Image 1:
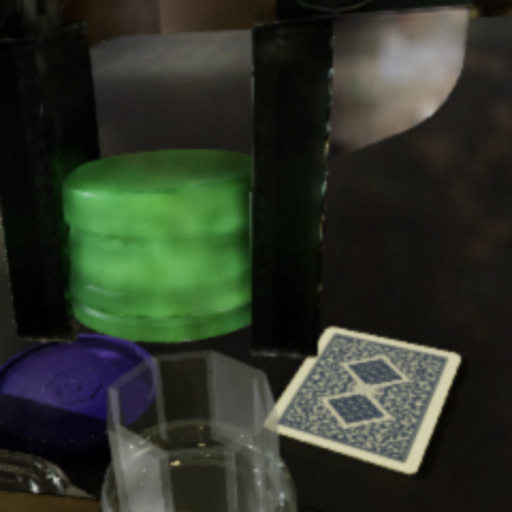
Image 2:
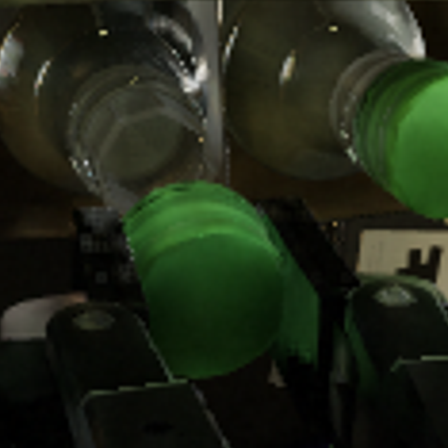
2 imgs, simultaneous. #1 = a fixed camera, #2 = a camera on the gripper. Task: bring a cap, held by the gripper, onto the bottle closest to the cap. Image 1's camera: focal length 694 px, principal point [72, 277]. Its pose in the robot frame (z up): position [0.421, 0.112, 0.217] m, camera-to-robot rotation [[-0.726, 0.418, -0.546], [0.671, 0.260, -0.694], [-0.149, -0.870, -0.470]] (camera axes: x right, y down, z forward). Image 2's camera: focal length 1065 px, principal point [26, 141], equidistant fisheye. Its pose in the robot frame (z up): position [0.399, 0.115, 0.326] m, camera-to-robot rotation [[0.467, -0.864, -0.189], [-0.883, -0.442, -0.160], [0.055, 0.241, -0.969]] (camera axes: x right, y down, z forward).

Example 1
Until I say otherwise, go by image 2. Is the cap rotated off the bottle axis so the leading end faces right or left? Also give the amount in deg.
0°

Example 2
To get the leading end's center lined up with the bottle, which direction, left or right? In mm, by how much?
left, 4.4 mm

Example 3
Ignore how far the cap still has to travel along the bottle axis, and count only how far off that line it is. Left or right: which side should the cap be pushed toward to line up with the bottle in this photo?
left

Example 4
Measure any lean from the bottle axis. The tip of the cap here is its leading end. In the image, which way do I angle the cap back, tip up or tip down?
Tip down

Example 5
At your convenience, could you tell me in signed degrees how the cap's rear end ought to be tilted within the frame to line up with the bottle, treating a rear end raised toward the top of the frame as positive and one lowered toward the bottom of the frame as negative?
+9°

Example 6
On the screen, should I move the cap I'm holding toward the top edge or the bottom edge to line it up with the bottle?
top

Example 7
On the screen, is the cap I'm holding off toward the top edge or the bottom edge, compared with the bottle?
bottom
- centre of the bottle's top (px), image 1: [187, 399]
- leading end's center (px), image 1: [168, 301]
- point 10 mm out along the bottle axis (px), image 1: [180, 327]
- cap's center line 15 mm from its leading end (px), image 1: [163, 187]
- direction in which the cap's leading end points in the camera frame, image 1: [0.09, 0.94, 0.34]
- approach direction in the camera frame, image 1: [0.15, 0.87, 0.47]
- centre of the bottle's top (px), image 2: [156, 167]
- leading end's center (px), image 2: [187, 251]
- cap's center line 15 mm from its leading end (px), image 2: [206, 301]
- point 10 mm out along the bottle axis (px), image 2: [168, 184]
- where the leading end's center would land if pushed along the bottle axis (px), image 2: [180, 240]
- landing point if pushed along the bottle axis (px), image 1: [172, 337]
